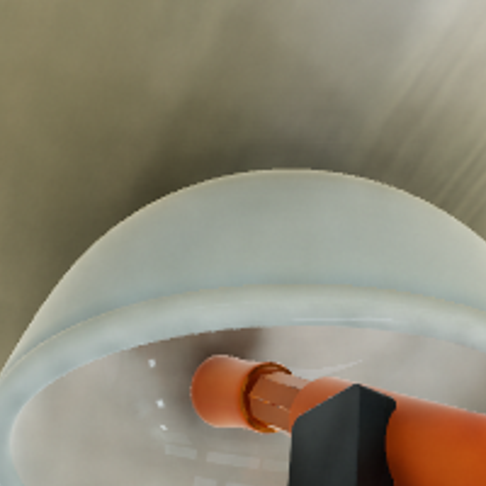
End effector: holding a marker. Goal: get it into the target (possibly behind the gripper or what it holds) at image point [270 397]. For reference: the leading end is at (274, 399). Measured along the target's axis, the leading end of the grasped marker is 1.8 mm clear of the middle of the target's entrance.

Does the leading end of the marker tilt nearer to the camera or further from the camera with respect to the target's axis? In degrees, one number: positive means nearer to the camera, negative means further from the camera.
-6

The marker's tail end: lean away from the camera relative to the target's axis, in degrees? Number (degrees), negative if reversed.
-6

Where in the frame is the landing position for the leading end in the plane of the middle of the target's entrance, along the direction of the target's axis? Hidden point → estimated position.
(270, 398)

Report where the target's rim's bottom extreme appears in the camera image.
(266, 428)

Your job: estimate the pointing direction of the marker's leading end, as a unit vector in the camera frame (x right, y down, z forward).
[-0.54, -0.07, 0.84]

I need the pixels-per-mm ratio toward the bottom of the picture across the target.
4.1

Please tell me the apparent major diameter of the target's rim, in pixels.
61

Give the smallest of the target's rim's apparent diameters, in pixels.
52

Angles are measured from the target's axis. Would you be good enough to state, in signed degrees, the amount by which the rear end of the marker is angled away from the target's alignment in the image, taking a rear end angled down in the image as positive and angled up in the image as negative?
+6°

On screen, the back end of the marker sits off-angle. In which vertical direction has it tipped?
Down
